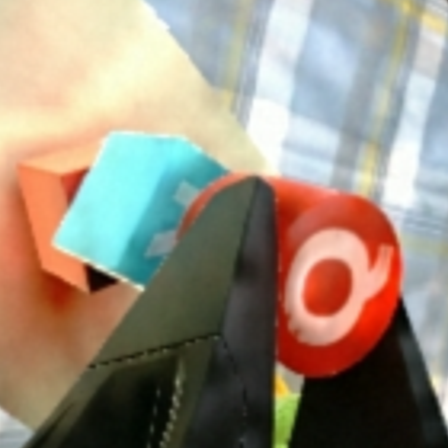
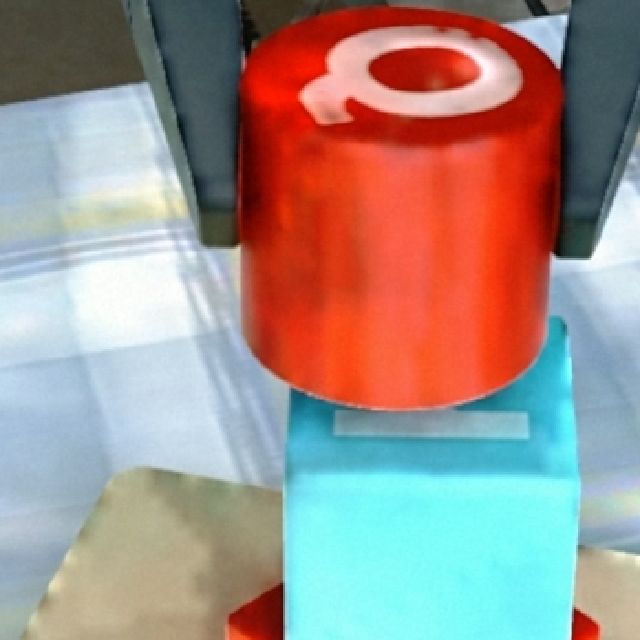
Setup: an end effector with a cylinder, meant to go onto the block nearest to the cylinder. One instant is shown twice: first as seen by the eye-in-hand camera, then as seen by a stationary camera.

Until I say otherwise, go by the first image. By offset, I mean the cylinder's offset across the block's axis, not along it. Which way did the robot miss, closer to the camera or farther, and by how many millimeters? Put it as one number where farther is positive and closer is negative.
+4 mm
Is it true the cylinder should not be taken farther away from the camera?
Yes
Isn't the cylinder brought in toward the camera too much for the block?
No
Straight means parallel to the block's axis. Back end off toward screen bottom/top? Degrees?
Toward screen bottom, 3°
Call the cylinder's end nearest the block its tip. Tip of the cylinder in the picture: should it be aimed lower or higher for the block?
lower
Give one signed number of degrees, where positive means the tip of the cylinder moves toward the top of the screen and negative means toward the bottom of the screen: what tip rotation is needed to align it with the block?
-3
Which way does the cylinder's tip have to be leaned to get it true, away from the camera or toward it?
Toward
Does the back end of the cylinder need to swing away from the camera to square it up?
Yes
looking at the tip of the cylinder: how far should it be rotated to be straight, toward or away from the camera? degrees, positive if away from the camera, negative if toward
-2°
